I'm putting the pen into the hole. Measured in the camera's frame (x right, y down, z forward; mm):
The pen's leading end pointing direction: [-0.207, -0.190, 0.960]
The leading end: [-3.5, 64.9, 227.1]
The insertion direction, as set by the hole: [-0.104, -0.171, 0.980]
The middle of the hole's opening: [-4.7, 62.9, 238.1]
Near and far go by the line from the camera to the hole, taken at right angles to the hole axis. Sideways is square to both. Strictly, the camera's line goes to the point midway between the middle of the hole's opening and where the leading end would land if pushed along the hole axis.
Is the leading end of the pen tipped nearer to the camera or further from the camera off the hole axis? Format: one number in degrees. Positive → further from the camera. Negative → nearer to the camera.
-2
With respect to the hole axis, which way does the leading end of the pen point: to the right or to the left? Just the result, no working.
left
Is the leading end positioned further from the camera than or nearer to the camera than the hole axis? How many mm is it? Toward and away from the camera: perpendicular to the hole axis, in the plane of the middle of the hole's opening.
0.1 mm further
